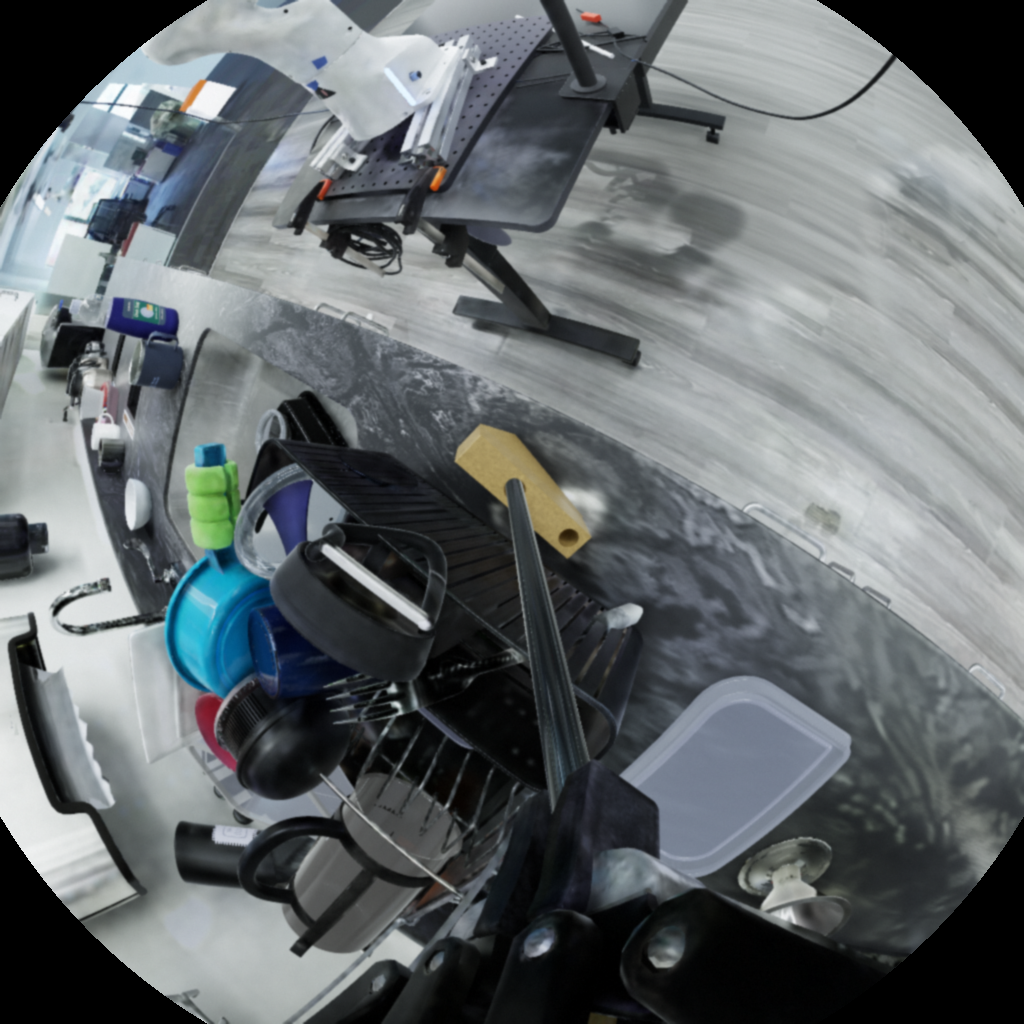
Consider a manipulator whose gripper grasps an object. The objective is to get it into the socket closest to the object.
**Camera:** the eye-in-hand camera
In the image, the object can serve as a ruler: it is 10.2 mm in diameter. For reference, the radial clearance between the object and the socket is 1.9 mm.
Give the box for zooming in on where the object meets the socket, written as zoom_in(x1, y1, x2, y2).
zoom_in(460, 440, 560, 540)
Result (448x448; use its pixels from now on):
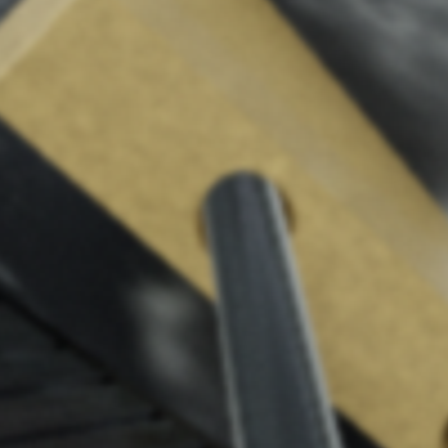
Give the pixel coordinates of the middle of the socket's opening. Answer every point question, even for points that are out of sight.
(245, 223)
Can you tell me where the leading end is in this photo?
(241, 206)
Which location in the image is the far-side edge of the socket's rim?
(254, 269)
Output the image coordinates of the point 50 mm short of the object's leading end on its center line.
(272, 366)
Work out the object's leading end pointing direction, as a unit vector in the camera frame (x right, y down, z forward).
[-0.06, -0.40, 0.91]
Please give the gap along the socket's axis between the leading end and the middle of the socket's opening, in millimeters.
11.3 mm
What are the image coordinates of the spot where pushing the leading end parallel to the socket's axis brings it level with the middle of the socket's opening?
(236, 178)
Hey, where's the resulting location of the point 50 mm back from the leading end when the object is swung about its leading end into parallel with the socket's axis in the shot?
(273, 367)
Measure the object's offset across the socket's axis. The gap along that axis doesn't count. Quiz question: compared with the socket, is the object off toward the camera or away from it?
Toward it
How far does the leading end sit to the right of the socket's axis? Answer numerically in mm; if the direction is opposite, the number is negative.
0.0
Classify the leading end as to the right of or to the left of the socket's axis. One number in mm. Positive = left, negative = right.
0.0
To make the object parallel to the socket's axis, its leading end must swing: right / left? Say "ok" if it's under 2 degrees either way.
ok
